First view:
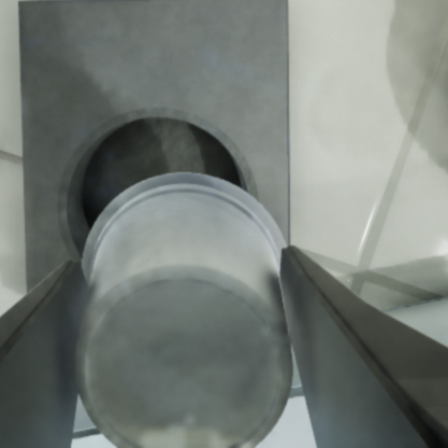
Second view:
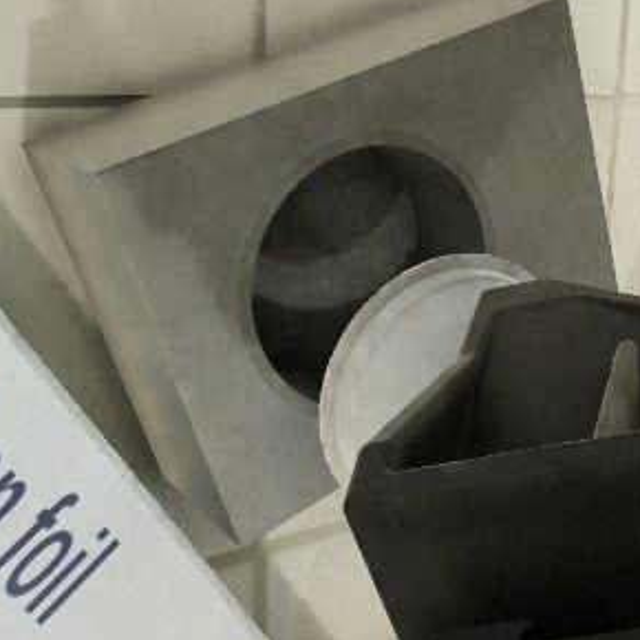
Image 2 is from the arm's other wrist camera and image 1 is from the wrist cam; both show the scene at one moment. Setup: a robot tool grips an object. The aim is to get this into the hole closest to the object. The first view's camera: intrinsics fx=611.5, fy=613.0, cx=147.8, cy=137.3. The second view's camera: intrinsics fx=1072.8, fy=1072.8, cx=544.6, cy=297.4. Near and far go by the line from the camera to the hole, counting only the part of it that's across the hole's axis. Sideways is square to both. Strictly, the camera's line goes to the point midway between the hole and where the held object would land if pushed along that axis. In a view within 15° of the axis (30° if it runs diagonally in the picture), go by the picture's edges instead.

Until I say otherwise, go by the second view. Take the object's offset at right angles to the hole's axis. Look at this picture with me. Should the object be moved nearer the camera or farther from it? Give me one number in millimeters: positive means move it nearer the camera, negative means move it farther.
-0.8 mm
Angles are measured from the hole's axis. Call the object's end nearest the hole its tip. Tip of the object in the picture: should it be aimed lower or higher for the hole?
lower
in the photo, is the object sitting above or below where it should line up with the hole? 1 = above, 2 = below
2
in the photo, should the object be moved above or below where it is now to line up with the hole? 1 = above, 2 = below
1
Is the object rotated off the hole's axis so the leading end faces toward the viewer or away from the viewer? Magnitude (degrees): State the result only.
4° away
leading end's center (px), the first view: x=184, y=274
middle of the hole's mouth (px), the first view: x=157, y=208
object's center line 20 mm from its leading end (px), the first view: x=183, y=308
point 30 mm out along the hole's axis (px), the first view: x=151, y=227
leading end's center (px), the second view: x=451, y=390
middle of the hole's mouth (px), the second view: x=377, y=279
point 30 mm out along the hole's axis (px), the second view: x=463, y=315
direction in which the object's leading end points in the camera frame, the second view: [-0.57, -0.27, 0.78]
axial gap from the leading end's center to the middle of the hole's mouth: 36.9 mm
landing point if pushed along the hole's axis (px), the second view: x=346, y=337
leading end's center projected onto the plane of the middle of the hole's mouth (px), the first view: x=185, y=242
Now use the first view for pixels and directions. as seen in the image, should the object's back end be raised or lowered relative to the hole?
it should be raised.
